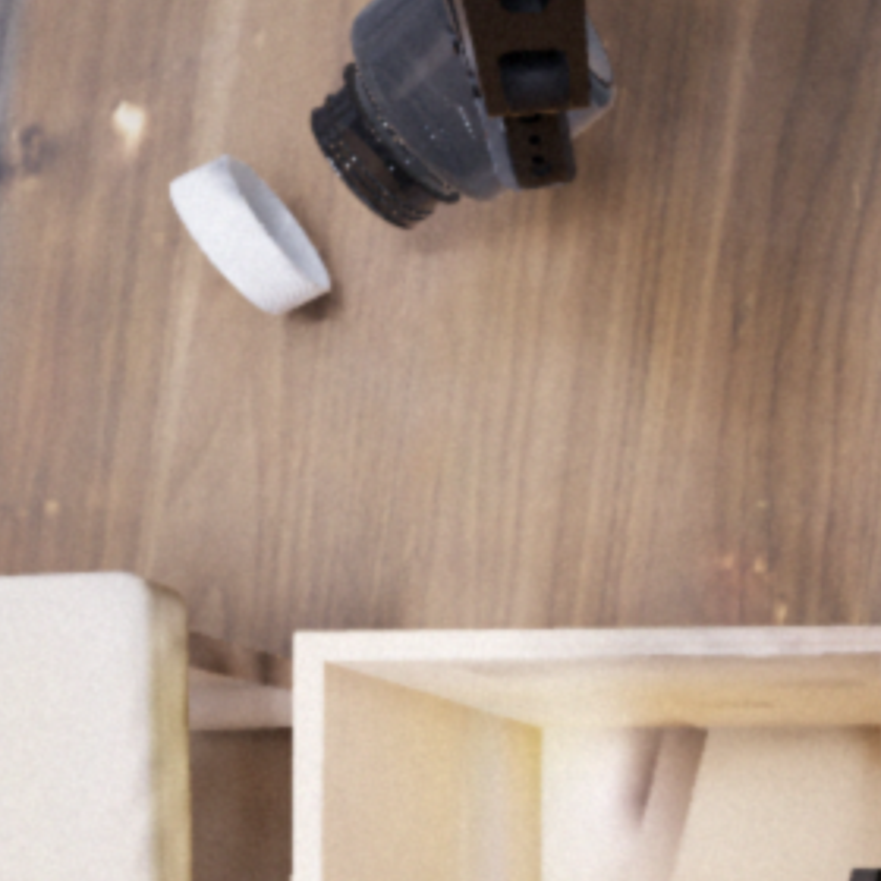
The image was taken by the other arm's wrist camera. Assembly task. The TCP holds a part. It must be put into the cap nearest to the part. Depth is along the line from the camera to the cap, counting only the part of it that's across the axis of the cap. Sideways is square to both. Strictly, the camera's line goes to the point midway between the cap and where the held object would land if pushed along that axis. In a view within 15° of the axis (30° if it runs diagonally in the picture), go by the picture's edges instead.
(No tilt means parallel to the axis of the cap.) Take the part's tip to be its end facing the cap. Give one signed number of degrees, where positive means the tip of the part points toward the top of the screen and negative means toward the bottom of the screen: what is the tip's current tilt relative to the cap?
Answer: -9
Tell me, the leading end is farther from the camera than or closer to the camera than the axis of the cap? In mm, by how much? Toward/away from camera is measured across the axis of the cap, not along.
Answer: Can't tell exactly from this view: probably between 7.0 mm closer and 8.0 mm farther. I'd look again from closer, or from another side.
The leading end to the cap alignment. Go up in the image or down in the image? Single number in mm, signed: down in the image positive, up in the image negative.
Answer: 2.3
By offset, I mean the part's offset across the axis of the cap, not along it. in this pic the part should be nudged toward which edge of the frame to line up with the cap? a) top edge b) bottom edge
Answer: b
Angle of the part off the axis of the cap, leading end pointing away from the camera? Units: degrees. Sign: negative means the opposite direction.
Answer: 16
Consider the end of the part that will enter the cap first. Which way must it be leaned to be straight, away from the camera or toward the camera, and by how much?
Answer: Toward the camera, 16°
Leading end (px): (364, 172)
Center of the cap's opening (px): (280, 225)
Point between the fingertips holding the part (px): (502, 80)
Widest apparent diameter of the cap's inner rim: 156 px
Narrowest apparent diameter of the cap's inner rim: 29 px
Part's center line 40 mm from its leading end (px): (457, 90)
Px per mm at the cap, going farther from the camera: 0.9
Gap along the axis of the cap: 31.7 mm
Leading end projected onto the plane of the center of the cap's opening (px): (271, 218)
